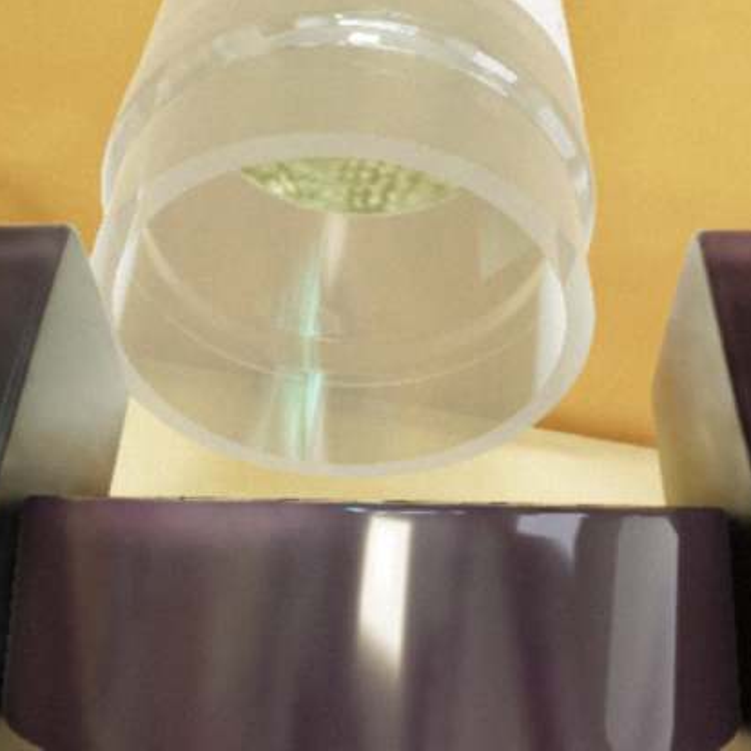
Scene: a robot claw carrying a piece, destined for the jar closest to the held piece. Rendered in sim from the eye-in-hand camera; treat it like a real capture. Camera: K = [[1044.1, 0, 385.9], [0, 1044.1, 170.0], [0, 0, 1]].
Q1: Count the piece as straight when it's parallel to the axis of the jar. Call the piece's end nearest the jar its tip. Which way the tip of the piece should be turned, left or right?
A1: It should be turned to the right.
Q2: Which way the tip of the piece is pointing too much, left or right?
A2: It points too much to the left.
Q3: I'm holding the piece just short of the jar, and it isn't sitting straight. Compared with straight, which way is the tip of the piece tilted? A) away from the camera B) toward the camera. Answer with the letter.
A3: B
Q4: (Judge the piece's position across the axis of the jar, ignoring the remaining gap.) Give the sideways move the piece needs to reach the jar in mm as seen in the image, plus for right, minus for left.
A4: -3.3 mm
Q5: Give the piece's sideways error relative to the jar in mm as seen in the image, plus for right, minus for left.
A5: +3.3 mm
